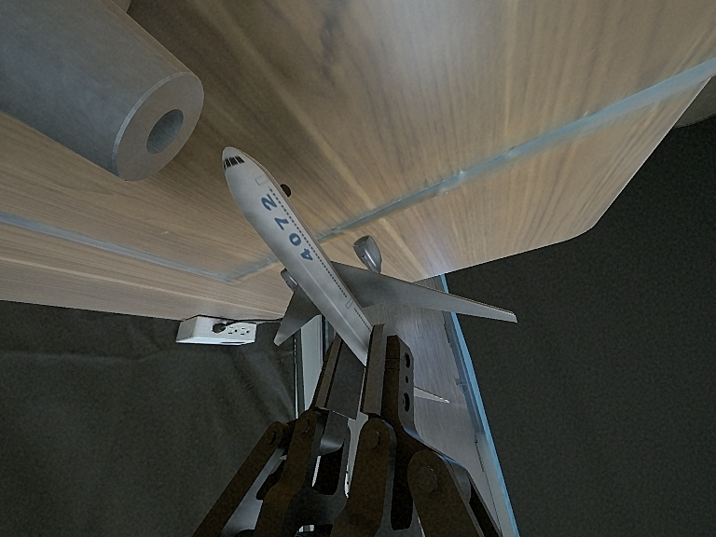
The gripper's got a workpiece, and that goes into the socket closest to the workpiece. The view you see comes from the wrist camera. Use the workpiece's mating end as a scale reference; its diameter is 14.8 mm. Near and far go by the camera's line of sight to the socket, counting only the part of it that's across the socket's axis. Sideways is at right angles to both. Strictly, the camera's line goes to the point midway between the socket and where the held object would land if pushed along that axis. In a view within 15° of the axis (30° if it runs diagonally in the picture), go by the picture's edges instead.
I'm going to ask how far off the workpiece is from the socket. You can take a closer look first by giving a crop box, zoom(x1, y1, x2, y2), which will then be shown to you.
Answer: zoom(80, 100, 410, 430)
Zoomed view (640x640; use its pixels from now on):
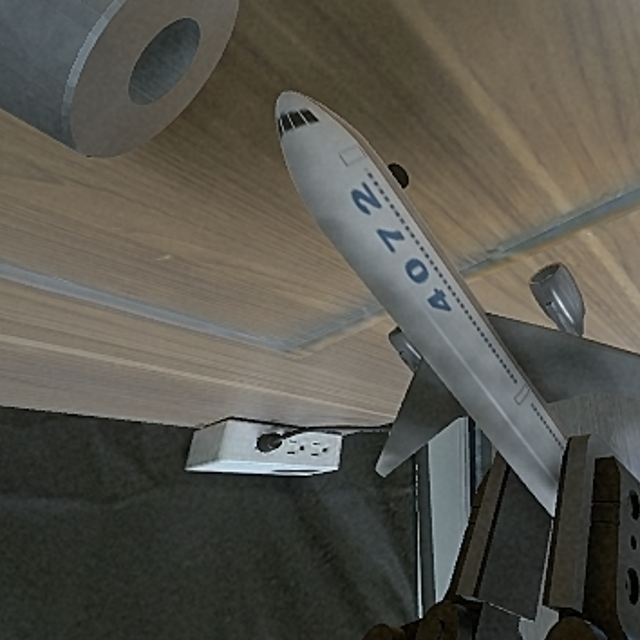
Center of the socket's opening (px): (166, 63)
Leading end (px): (282, 92)
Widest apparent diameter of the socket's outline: 102 px
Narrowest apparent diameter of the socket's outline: 47 px
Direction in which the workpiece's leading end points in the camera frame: [-0.48, -0.79, -0.39]
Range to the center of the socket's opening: 9.7 cm
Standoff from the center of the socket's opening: 14 mm
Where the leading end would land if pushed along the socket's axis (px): (189, 18)
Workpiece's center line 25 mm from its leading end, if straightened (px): (409, 191)
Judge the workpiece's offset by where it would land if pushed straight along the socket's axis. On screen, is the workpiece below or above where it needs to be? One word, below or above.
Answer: above
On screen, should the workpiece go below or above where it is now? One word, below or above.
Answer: below
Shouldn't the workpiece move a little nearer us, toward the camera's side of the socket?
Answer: No
